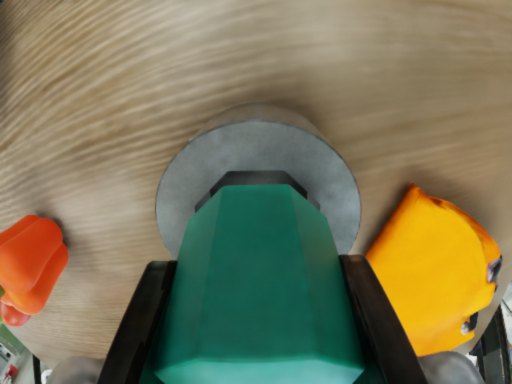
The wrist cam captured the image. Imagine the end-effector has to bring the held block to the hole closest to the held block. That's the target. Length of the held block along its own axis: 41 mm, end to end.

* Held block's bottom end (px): (257, 240)
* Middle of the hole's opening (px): (257, 228)
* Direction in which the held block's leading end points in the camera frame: [0.00, -0.56, 0.83]
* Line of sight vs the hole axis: 34 degrees
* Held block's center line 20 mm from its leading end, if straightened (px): (256, 294)
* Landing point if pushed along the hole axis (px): (258, 223)
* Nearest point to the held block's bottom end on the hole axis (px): (257, 244)

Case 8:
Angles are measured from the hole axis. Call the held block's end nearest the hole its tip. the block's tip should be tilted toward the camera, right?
no

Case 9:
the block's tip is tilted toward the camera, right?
yes

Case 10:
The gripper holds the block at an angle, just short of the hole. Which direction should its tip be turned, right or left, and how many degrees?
Right, 2 degrees

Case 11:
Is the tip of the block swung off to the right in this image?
No.

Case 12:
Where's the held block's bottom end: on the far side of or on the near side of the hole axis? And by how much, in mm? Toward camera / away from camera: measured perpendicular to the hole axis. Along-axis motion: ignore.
2 mm to the near side
